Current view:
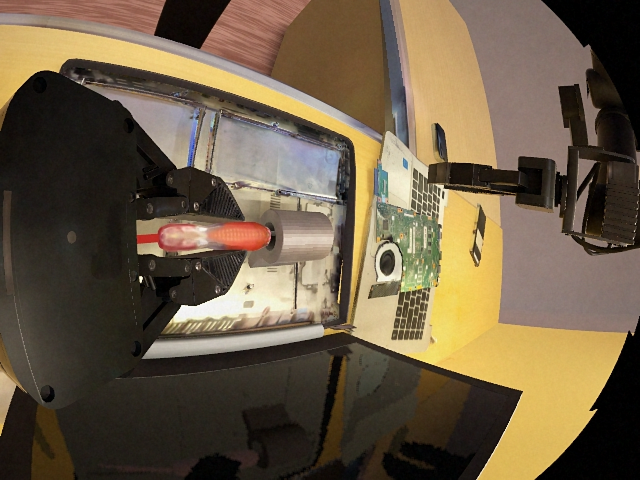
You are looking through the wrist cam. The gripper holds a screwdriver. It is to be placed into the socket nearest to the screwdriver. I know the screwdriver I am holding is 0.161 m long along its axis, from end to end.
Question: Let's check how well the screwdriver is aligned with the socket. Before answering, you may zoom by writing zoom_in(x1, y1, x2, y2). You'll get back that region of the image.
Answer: zoom_in(130, 140, 300, 310)
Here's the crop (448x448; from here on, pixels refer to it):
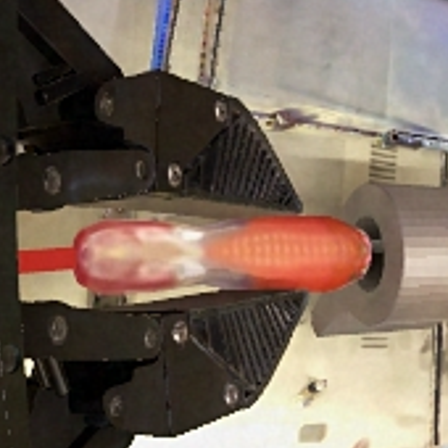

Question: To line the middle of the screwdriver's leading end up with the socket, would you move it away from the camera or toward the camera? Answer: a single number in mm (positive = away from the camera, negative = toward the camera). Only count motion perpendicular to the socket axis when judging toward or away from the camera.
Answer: 8

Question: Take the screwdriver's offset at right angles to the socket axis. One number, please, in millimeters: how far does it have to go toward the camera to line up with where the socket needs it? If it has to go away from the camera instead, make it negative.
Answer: -8 mm

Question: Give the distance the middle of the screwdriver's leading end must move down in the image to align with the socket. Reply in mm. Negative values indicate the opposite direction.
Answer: 1

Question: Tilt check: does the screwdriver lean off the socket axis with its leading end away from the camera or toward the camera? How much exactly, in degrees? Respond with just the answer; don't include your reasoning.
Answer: 0°
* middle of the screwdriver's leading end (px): [363, 252]
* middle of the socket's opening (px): [366, 254]
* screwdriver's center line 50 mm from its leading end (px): [210, 255]
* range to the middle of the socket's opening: 23.9 cm
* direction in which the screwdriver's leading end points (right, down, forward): [0.77, -0.03, 0.64]
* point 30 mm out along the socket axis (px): [281, 255]
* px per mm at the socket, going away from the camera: 1.5
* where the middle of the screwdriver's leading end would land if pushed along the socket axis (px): [378, 252]
